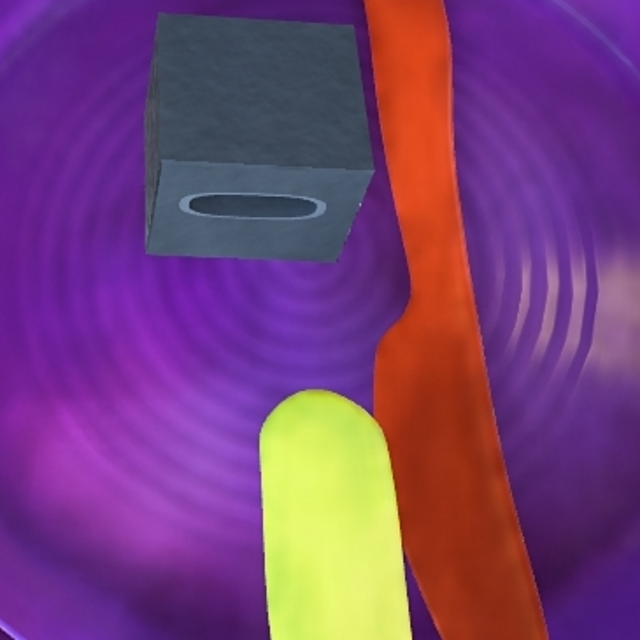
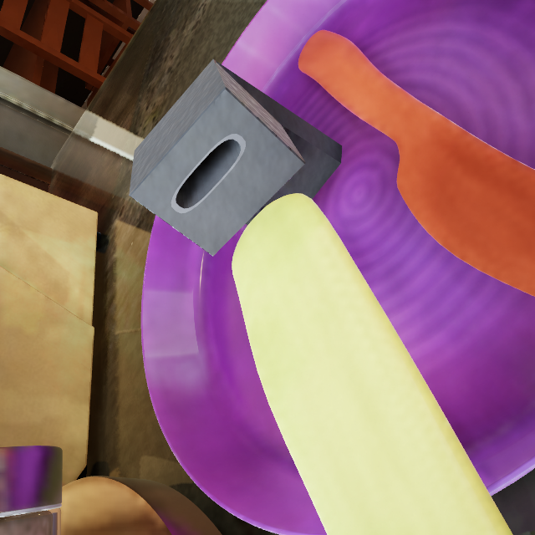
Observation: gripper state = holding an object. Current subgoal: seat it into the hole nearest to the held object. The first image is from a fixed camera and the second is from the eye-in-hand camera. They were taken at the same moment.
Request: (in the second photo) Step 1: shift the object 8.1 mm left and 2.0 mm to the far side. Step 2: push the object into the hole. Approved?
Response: Not yet. Swing the object's rear end 3 deg left, pivoting on its leading end. Then make that move, and guide it straight in.
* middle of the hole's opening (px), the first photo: (253, 206)
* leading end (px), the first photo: (313, 390)
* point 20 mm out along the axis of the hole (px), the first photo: (260, 313)
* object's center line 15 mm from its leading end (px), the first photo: (326, 487)
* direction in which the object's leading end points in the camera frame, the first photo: [-0.07, -0.85, 0.53]
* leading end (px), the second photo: (260, 218)
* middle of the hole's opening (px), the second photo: (207, 174)
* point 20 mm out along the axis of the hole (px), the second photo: (215, 212)
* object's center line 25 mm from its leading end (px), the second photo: (298, 294)
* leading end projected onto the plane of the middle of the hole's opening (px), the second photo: (238, 158)
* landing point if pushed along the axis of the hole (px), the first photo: (297, 218)
